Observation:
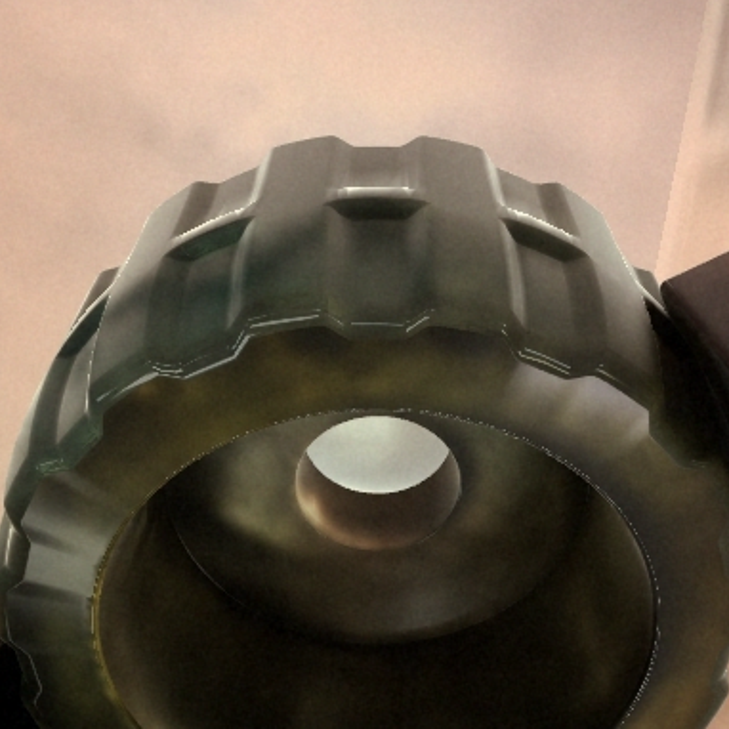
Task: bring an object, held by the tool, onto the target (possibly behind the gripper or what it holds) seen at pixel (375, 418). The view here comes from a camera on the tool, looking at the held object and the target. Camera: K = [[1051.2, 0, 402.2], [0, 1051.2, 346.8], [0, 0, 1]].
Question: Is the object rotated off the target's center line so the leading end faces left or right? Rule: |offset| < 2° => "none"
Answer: Left
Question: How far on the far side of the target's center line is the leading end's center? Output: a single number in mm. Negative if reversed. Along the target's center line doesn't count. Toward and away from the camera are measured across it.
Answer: -0.4
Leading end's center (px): (378, 426)
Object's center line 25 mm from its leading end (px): (377, 602)
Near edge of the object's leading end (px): (406, 129)
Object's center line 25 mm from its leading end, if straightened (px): (361, 604)
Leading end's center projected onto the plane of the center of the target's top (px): (379, 416)
